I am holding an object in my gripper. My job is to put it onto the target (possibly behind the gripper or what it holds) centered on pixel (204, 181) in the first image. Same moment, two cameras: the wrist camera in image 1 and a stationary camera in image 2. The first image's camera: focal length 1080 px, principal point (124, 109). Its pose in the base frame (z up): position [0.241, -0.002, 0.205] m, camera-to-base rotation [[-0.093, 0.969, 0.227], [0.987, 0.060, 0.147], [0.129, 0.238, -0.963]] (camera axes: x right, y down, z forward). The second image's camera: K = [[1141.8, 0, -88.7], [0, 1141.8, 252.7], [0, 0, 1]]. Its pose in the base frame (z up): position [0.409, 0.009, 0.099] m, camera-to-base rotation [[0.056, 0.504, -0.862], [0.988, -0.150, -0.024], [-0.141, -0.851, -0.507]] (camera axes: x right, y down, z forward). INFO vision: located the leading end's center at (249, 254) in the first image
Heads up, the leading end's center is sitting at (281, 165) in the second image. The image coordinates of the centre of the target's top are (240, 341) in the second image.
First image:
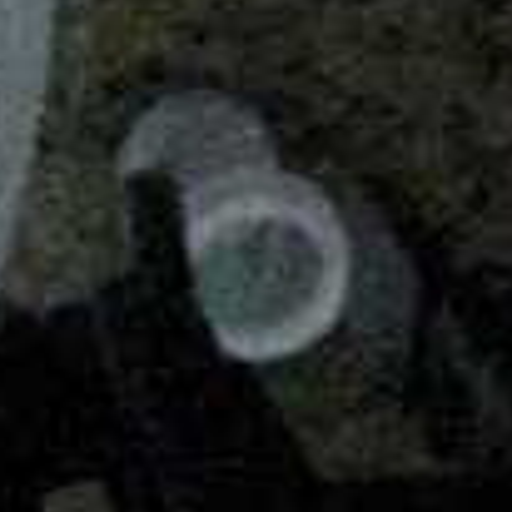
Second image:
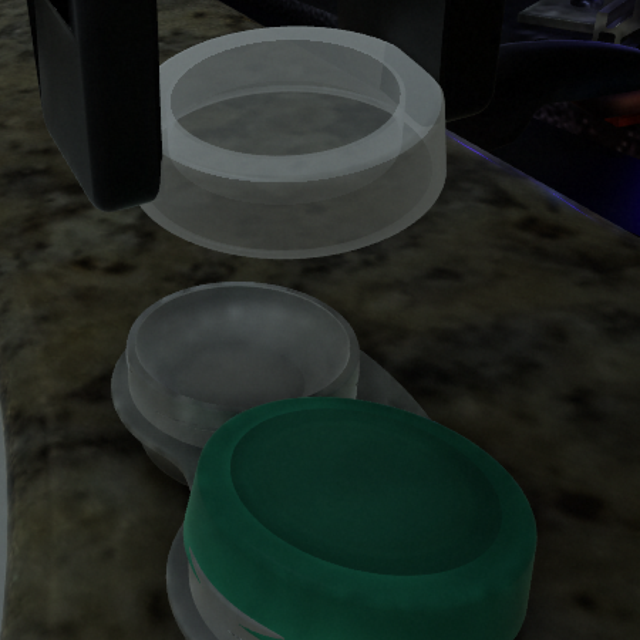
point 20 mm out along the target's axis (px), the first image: (228, 216)
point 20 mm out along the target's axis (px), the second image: (240, 196)
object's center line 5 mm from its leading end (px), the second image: (281, 126)
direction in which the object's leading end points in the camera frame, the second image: [0.19, 0.78, 0.60]
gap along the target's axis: 26 mm
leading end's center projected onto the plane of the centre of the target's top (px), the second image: (276, 359)
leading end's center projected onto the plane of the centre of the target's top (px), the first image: (217, 204)

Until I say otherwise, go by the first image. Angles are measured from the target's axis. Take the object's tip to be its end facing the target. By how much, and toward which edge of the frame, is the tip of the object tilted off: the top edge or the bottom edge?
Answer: 6° toward the top edge

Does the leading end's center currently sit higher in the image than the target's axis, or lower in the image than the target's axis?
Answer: lower

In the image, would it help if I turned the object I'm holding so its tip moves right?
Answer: No

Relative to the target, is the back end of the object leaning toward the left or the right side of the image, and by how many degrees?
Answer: Toward the left side, 4 degrees

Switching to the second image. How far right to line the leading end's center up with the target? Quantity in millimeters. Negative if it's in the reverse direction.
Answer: -4

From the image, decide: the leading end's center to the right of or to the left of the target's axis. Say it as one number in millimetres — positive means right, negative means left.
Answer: +4
